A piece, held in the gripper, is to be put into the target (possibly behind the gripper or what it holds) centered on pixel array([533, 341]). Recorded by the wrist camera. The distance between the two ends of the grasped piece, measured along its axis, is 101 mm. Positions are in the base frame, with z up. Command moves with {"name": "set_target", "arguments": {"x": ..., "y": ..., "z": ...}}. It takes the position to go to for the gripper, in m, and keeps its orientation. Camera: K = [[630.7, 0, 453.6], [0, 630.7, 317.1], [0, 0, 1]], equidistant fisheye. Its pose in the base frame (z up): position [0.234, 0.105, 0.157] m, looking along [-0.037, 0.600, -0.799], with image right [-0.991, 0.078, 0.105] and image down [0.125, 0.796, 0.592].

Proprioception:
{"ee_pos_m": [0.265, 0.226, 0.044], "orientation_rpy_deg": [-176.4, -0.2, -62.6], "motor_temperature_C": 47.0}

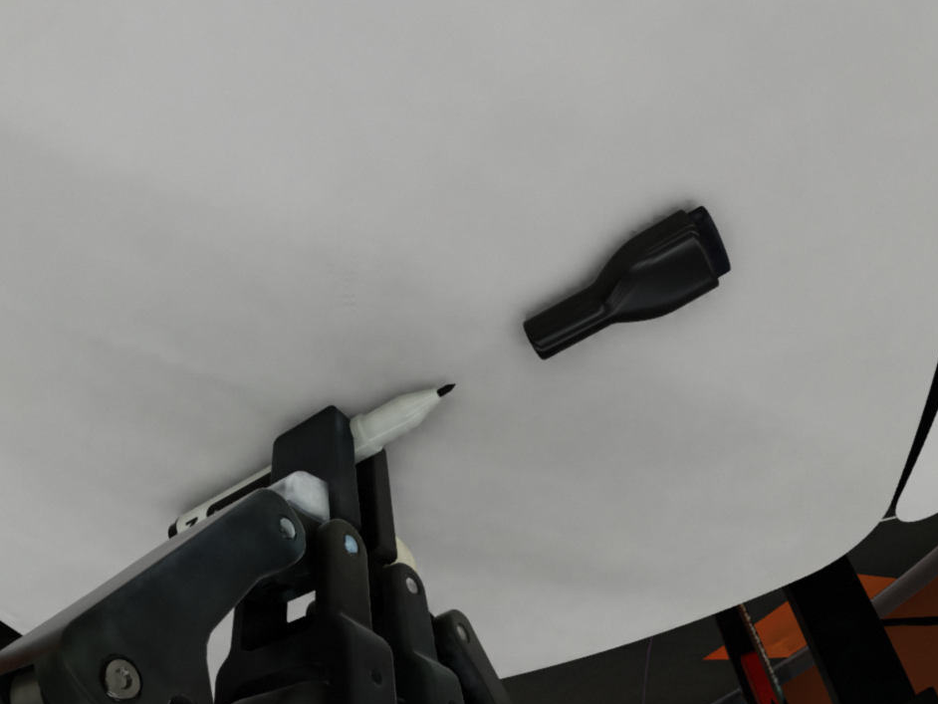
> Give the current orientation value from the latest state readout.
[-176.4, -0.2, -62.6]
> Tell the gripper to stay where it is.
{"name": "set_target", "arguments": {"x": 0.265, "y": 0.226, "z": 0.044}}
